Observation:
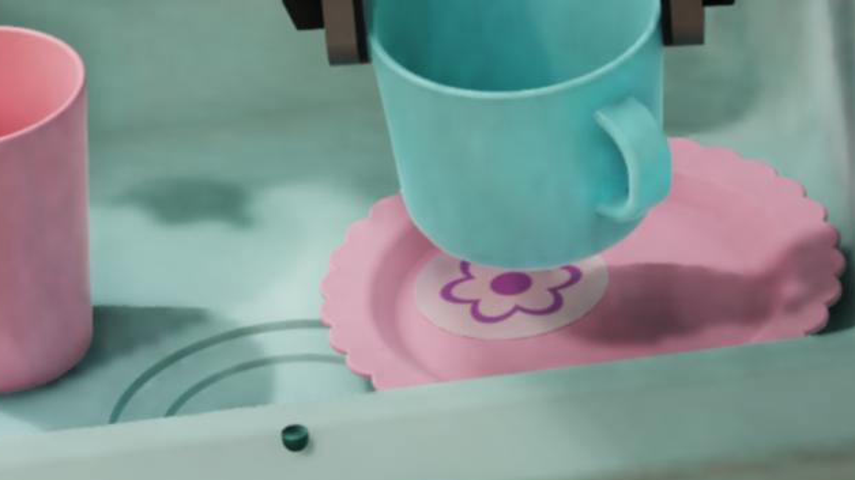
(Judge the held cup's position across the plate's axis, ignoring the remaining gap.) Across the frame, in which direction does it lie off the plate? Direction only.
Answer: left

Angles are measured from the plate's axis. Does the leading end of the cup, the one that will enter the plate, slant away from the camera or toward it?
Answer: away

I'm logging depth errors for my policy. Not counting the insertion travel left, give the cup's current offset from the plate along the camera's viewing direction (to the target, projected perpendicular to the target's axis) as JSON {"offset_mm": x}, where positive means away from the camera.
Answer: {"offset_mm": -3.9}
